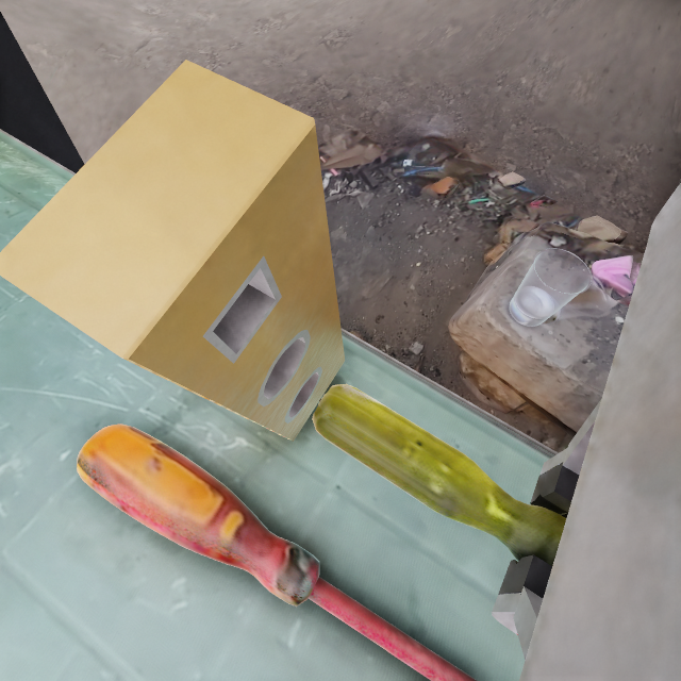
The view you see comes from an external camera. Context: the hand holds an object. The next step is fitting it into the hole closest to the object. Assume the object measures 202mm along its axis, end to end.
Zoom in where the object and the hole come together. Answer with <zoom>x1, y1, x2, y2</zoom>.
<zoom>210, 270, 490, 550</zoom>
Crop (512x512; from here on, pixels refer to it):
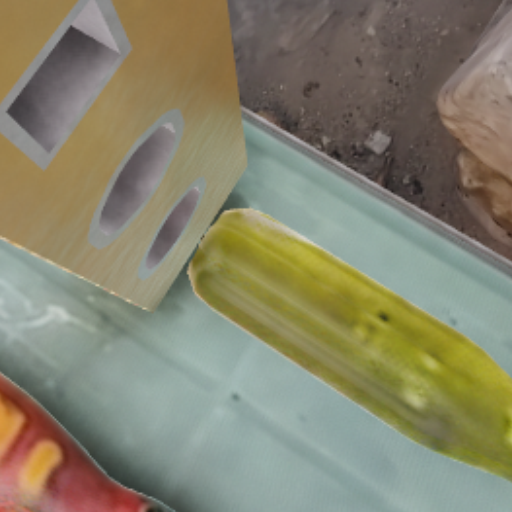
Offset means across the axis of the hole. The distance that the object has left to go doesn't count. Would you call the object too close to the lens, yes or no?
No
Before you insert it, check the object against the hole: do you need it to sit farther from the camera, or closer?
Closer
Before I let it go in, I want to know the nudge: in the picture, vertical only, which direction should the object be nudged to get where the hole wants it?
Up
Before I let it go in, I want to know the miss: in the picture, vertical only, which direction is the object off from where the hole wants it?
Down
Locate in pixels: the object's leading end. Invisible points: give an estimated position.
(209,243)
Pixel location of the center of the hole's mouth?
(139,179)
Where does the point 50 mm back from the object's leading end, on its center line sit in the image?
(469,405)
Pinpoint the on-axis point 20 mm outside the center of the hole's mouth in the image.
(239,241)
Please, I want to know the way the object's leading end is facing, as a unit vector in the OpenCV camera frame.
[-0.84, -0.48, 0.25]
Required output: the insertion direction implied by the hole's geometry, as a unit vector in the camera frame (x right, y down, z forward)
[-0.85, -0.49, 0.20]
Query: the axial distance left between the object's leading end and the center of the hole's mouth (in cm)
1.44 cm
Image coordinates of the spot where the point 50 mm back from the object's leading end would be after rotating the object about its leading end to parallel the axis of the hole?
(466,403)
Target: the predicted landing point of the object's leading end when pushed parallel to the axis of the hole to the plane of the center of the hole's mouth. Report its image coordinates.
(142,201)
